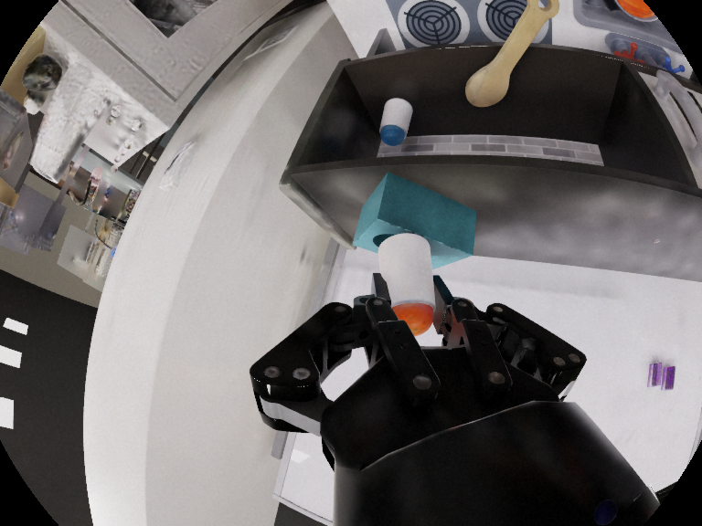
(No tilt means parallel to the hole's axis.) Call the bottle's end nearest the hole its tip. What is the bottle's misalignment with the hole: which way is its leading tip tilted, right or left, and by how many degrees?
Left, 14 degrees
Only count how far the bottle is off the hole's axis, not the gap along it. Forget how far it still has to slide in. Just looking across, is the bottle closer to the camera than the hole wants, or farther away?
closer
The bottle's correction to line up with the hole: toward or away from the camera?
Away
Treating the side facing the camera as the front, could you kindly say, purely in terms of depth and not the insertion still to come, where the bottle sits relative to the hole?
In front of it
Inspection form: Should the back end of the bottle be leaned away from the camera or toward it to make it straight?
The back end should be leaned 17° away from the camera.
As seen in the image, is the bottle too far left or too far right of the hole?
Too far right
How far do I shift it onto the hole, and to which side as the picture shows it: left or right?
4 mm to the left
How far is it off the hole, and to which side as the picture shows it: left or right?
4 mm to the right
